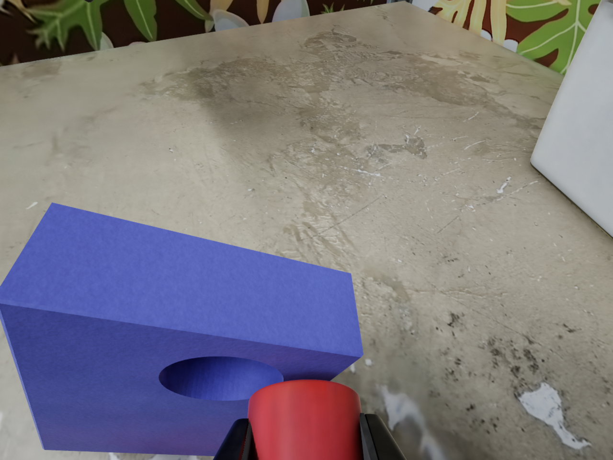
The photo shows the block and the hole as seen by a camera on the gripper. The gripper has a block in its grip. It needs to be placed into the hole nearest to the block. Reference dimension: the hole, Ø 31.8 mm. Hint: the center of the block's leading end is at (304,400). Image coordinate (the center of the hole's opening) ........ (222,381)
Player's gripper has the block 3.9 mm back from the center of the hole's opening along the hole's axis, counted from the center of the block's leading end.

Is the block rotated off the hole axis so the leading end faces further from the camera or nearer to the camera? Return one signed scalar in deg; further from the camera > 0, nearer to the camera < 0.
+2
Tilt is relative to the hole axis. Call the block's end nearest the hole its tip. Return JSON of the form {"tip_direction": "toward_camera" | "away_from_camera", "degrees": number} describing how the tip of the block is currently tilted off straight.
{"tip_direction": "away_from_camera", "degrees": 2}
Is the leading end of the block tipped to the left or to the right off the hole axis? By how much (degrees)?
1° right
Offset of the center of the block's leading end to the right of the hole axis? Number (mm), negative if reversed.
+21.6
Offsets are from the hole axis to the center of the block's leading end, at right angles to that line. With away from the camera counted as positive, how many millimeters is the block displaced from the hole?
3.5 mm
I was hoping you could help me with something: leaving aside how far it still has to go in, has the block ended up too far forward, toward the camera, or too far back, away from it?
back
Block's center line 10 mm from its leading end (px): (305,442)
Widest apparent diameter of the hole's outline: 124 px
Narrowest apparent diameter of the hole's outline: 44 px
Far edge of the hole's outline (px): (226,400)
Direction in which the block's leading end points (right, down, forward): [-0.03, -0.72, 0.69]
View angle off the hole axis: 71°
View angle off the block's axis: 71°
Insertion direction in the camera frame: [-0.04, -0.74, 0.67]
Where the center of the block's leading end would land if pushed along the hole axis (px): (303,384)
